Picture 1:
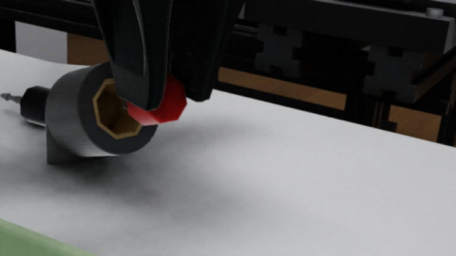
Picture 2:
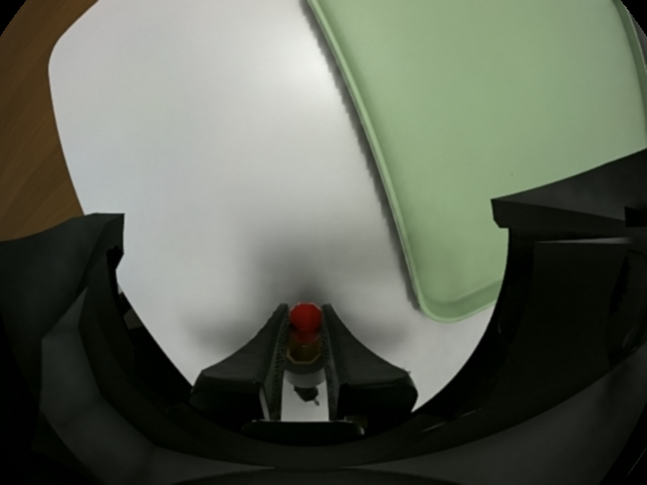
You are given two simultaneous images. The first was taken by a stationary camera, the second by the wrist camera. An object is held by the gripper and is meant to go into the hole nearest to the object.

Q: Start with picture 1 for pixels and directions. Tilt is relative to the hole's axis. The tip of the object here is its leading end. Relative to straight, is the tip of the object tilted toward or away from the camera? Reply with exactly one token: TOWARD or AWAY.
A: AWAY
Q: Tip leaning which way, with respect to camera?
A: Away from the camera.
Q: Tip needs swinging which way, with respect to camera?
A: Toward the camera.
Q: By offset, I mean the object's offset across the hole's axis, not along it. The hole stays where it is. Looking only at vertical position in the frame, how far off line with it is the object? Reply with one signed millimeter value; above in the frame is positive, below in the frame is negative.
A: +0.8 mm
